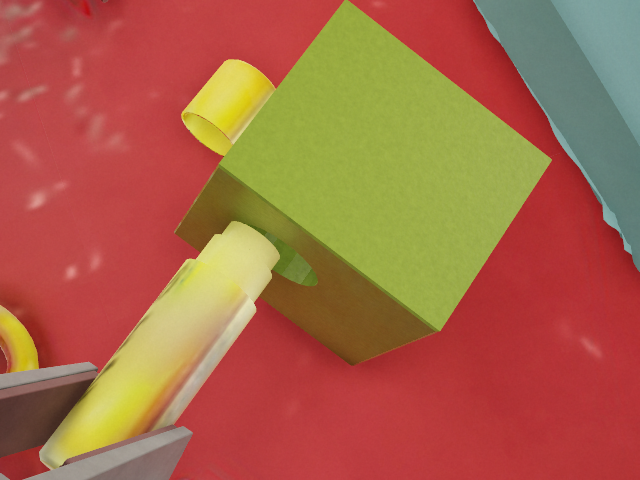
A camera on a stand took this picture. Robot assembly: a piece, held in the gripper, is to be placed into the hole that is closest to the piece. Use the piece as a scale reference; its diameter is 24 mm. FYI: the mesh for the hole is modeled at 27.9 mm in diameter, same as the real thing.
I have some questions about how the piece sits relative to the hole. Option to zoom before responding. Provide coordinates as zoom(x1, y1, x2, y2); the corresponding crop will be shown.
zoom(90, 120, 440, 470)
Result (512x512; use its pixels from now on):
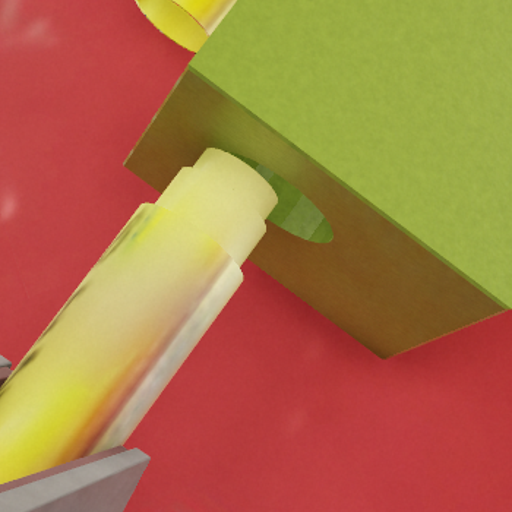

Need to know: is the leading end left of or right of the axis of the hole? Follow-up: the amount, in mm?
left, 7.3 mm

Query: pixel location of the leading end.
(241, 176)

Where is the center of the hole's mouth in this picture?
(272, 197)

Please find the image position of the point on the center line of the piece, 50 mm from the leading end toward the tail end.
(85, 385)

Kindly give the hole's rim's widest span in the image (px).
146 px

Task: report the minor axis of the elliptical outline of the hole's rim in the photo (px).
43 px

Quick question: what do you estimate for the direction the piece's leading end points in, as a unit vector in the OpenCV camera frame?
[0.56, -0.77, 0.33]

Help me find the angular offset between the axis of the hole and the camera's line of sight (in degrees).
73 degrees

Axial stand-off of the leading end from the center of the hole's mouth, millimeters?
0.4 mm

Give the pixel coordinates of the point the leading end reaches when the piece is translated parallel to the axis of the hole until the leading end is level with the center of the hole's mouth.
(242, 175)
